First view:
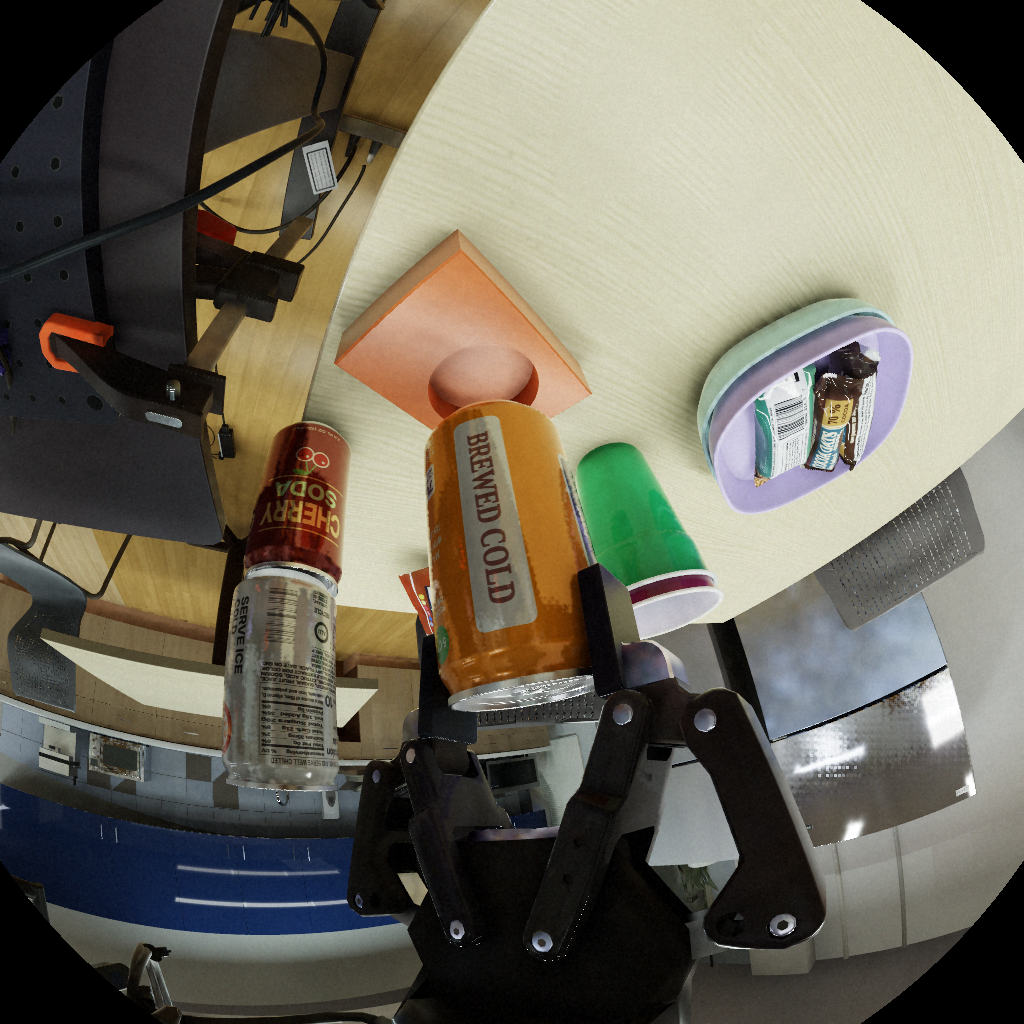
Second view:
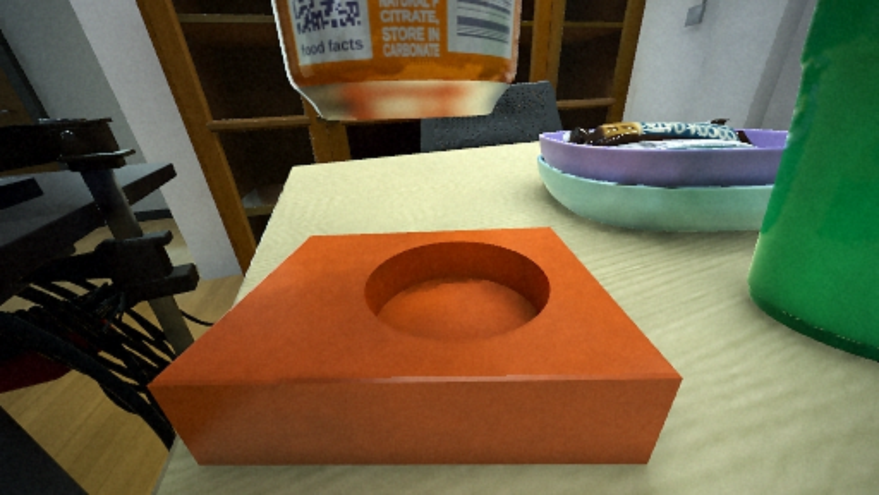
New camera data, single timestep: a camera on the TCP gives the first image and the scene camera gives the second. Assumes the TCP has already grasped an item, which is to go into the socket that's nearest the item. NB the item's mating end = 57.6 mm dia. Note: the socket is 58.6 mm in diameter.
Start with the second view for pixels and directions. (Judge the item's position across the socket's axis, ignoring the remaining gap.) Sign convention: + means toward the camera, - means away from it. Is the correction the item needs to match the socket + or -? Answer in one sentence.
The correction is +.
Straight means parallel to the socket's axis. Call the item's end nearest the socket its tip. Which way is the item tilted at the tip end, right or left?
Left
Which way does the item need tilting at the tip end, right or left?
Right
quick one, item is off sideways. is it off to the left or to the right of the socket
to the left
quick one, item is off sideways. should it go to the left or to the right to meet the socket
to the right
